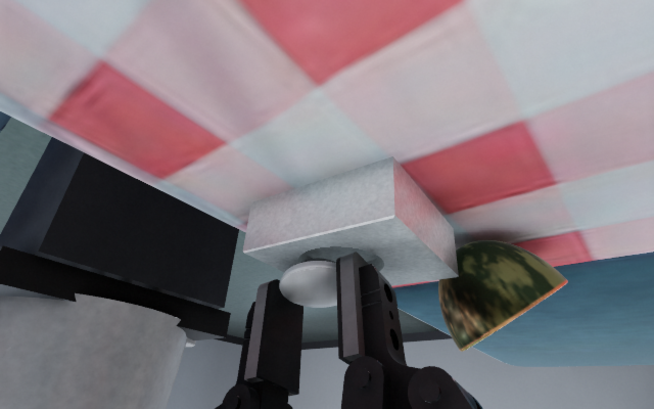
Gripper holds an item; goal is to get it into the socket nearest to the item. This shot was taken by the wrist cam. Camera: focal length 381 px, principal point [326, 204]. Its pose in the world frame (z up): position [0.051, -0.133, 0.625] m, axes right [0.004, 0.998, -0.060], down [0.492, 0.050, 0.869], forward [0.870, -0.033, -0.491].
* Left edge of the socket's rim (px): [298, 261]
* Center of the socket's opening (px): [340, 263]
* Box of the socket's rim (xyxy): [298, 246, 384, 278]
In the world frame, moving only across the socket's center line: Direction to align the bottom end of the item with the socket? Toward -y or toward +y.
+y
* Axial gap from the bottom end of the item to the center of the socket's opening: 2.5 mm
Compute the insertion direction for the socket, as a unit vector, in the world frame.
[0.00, 0.00, -1.00]
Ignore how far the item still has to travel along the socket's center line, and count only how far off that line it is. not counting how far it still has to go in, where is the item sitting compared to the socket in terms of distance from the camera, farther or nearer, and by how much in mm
farther, 3.9 mm
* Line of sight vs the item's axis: 57 deg
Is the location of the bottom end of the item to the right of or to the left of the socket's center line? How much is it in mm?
Left, 8.6 mm
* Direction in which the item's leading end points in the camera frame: [0.00, -0.73, 0.68]
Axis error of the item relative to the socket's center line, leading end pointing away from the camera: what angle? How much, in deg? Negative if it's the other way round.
13
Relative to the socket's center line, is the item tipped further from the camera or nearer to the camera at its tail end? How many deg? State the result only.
Nearer, 13 deg
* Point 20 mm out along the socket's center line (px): [338, 316]
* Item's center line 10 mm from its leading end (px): [318, 294]
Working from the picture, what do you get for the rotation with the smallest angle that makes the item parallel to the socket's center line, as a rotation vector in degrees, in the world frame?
[3, 13, 0]
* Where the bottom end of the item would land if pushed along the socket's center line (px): [318, 266]
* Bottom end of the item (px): [318, 272]
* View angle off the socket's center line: 69 deg
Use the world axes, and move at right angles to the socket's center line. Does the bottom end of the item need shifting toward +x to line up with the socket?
No
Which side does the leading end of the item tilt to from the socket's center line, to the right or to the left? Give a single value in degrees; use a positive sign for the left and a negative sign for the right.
3
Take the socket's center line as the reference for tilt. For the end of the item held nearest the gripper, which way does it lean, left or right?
right
